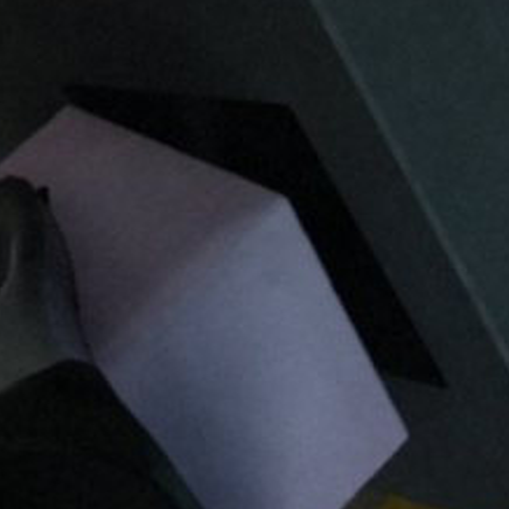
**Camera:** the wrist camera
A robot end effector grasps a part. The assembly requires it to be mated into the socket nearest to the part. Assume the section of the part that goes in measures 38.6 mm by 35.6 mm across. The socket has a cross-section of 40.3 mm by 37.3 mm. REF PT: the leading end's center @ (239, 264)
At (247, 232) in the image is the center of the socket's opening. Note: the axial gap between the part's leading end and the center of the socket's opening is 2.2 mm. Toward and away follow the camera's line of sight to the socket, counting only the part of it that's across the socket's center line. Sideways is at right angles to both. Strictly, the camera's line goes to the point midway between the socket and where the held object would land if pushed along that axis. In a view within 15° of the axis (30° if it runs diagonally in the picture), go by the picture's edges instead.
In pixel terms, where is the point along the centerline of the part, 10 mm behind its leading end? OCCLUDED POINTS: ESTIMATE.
(175, 327)
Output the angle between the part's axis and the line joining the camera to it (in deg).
71
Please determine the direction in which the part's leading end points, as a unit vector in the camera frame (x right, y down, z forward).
[0.66, -0.67, 0.35]
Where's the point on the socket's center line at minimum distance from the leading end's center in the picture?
(234, 246)
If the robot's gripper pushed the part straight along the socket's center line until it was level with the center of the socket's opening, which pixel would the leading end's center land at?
(253, 250)
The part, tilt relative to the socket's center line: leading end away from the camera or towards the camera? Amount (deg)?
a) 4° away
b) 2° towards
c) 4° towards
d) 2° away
c
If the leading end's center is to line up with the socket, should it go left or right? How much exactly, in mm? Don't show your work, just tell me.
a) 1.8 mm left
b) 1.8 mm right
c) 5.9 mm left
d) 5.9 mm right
a
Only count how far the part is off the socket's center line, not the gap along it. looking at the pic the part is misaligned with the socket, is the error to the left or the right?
to the right
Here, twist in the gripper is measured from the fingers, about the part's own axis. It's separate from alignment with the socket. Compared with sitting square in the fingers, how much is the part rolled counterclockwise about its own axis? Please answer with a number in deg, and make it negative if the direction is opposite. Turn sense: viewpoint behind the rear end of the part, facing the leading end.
-5
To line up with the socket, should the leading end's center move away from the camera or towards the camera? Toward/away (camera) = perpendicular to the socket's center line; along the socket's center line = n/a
Towards
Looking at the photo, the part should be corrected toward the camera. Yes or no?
Yes
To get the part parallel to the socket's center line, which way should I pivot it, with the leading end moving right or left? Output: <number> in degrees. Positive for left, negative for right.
1
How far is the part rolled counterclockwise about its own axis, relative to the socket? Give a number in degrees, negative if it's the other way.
-8
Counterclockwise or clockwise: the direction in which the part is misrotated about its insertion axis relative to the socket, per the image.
clockwise
